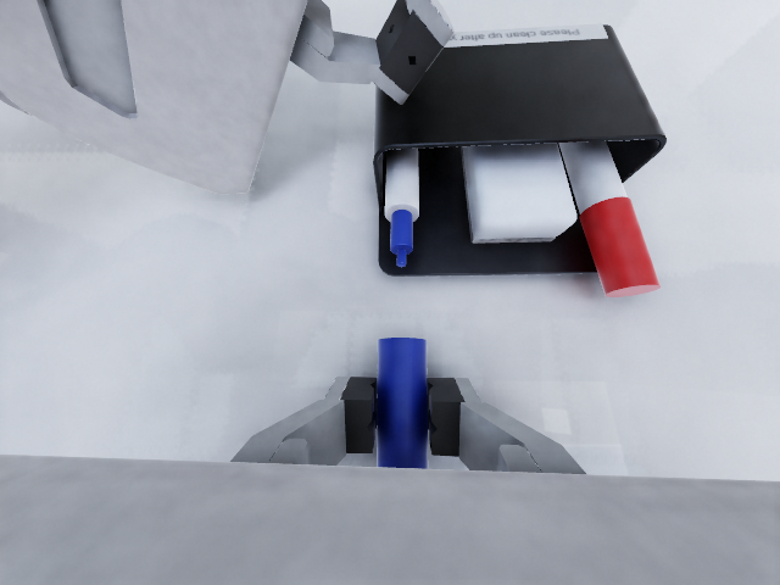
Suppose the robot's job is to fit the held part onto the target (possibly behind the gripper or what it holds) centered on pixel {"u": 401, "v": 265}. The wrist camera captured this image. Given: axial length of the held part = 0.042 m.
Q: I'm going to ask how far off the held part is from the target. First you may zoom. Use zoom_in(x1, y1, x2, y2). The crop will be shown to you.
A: zoom_in(300, 160, 520, 380)
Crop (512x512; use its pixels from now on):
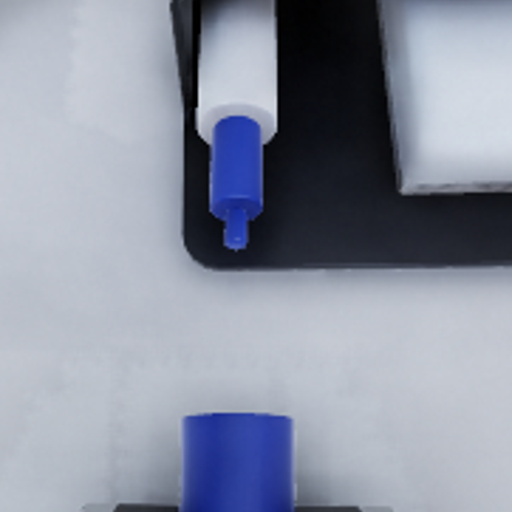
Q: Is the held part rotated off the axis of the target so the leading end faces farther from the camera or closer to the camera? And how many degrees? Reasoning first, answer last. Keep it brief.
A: If it were straight, the held part would be seen about 84° from end-on
It's seen about 84° from end-on
Its rear end leans 84 - 84 = 0°
Final answer: 0°
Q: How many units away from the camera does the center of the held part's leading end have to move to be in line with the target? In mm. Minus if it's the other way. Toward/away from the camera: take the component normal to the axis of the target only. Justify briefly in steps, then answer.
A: Leading end at (237, 420), target at (235, 246)
Gap along the axis ≈ 35.5 mm
Pushed straight on, it lands at (235, 227)
Its miss has a component of 19.0 px closer to the camera
Scale that way ≈ 2.2 px/mm
Offset = 19.0 / 2.2 = 8.6 mm
Final answer: 8.6
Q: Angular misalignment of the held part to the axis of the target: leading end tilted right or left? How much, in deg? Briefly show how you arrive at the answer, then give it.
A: Leading end at (237, 420)
10 mm back along its center line: (237, 482)
If it were straight, that would be at (237, 482)
The difference has a component of 0.2 px left
At about 6.2 px/mm, that's 0.2 / 6.2 = 0.0 mm
Its rear end leans asin(0.0 / 10) = 0° that way
Final answer: 0°
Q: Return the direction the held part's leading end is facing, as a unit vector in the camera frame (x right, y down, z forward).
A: [0.01, -0.95, 0.31]
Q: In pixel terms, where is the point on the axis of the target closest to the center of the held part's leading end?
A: (237, 425)
